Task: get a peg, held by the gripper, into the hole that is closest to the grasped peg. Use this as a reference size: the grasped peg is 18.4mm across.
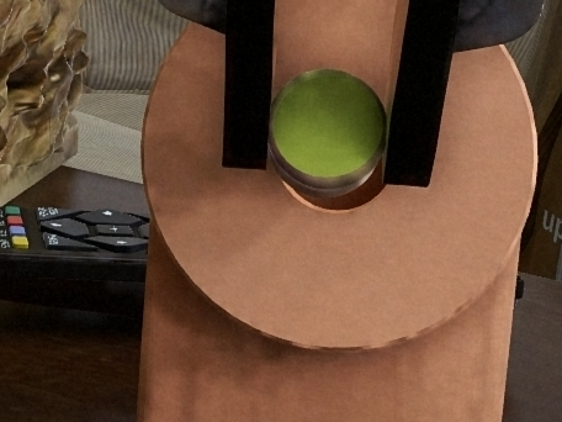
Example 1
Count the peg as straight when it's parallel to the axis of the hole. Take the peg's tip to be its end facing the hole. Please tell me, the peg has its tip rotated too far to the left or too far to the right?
Too far to the left.

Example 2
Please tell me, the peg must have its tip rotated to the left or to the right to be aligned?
To the right.

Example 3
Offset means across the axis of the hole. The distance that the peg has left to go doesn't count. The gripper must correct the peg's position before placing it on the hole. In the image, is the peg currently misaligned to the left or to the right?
To the left

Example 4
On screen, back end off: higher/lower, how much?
Higher, 7°

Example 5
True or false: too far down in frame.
False
